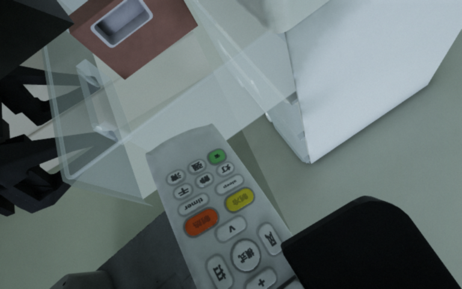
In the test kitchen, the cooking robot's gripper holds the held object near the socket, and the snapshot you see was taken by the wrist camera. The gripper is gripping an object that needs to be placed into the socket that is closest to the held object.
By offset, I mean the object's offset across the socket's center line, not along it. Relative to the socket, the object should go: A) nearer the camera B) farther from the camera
B
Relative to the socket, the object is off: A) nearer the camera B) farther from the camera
A
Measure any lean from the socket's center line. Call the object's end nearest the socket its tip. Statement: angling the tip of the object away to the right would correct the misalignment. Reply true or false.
true
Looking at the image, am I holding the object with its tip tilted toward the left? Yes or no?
Yes
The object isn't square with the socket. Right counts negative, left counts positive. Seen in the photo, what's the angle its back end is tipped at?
-3°
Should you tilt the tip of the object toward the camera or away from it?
away
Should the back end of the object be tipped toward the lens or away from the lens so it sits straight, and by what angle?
Toward the lens, 14°
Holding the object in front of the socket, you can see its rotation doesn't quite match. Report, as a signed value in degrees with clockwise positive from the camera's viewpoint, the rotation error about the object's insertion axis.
+24 degrees
